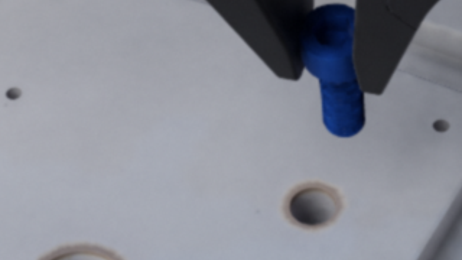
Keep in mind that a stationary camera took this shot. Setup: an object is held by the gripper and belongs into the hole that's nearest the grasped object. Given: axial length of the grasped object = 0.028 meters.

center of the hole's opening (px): (312, 205)
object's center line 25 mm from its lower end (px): (334, 39)
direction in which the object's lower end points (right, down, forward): [0.13, 0.54, 0.83]
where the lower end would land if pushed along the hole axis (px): (347, 213)
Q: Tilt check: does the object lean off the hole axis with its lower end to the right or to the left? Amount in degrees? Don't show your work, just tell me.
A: right, 3 deg
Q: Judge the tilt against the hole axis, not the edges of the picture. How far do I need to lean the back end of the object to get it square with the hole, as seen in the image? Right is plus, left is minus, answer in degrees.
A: 3°
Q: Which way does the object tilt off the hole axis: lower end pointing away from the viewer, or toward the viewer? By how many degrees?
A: away, 6 deg
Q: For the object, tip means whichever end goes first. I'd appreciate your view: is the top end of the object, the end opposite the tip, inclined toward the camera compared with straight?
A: Yes
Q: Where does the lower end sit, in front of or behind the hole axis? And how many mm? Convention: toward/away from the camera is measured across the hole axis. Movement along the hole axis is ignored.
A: in front, 2 mm
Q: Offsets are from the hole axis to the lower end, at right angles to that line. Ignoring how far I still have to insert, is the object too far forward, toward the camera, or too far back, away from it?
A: It's too far forward.
